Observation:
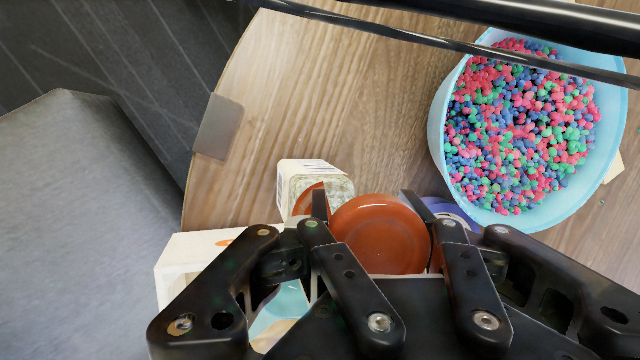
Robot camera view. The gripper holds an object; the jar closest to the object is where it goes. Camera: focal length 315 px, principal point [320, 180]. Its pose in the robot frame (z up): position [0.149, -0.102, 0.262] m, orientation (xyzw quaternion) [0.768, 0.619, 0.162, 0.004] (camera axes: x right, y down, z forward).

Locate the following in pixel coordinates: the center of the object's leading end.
[372, 240]
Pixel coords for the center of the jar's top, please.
[333, 221]
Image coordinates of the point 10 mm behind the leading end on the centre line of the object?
[377, 250]
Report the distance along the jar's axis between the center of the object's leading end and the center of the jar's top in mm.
36 mm
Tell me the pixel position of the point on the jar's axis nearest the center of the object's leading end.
[356, 248]
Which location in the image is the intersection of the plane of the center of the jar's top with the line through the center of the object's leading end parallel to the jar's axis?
[346, 215]
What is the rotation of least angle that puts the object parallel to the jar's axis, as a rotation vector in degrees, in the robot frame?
[-12, 1, 0]
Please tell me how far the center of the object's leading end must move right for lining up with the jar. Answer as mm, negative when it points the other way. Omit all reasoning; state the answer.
-8
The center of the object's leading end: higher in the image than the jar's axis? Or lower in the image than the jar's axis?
higher
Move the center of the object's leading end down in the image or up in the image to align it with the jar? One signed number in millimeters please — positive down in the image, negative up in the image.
3
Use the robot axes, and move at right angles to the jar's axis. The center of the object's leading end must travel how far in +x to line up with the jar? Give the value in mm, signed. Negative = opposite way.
2
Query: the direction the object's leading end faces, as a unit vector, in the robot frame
[0.02, 0.21, -0.98]
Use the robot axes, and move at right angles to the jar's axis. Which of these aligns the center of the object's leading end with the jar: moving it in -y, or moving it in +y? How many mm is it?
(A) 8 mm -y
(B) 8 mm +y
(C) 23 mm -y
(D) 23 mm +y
A
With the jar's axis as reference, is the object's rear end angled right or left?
left
